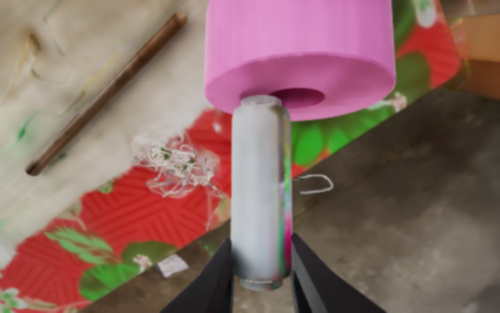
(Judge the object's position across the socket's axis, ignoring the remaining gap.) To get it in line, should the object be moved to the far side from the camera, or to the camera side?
To the far side from the camera, 5 mm.
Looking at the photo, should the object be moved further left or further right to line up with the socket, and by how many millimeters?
Further right, 15 mm
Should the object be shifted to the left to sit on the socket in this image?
No
